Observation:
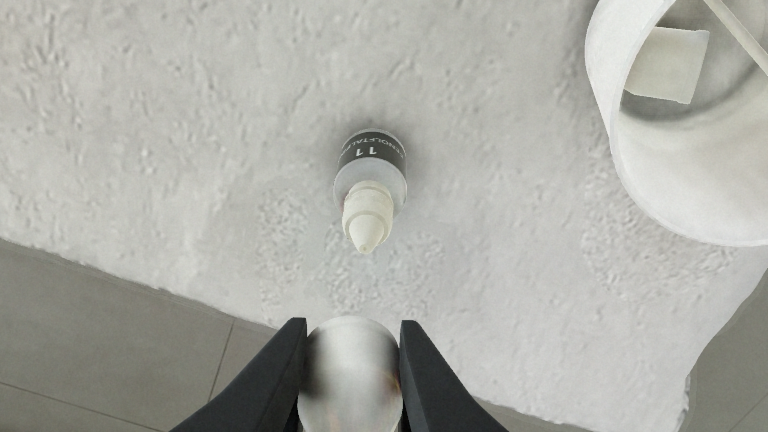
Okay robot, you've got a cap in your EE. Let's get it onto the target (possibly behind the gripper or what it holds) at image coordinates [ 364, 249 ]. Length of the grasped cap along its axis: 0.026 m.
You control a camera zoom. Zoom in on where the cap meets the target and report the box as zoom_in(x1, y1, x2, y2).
zoom_in(160, 112, 480, 432)
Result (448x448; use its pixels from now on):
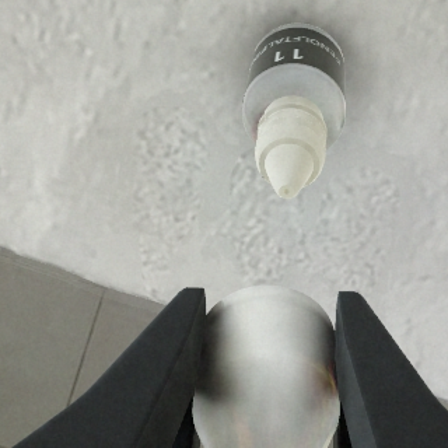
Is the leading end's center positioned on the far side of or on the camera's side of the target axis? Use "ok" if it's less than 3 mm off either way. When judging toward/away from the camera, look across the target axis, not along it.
ok
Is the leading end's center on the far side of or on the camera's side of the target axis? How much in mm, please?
2.3 mm to the far side
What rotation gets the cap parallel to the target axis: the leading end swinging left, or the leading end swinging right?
right
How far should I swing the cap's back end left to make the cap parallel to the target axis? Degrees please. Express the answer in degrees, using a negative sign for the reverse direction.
5
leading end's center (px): (266, 341)
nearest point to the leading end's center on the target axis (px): (265, 328)
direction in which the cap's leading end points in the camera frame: [-0.05, -0.40, 0.91]
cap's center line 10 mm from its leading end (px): (266, 389)
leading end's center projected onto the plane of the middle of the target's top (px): (287, 202)
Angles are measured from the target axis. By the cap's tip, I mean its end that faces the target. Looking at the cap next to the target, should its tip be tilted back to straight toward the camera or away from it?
Its tip should be tilted back toward the camera.
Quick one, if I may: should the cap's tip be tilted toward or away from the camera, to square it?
Toward
